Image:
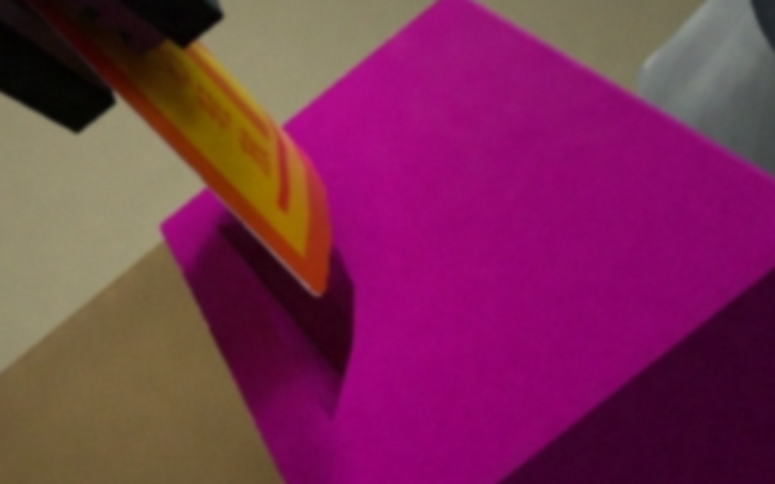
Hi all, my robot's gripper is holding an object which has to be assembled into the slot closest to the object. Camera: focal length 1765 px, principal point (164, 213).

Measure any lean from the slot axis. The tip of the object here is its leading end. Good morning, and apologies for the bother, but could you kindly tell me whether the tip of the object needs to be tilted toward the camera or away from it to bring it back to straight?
Toward
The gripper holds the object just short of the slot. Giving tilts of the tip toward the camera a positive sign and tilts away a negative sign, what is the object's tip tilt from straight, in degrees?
-2°
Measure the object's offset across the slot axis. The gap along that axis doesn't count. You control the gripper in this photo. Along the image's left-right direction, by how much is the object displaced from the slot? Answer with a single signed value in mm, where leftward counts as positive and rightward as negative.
-4.7 mm
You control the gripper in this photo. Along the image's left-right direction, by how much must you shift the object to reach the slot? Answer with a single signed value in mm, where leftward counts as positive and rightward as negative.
+4.7 mm
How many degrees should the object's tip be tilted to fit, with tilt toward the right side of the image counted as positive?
-4°
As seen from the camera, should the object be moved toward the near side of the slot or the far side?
near
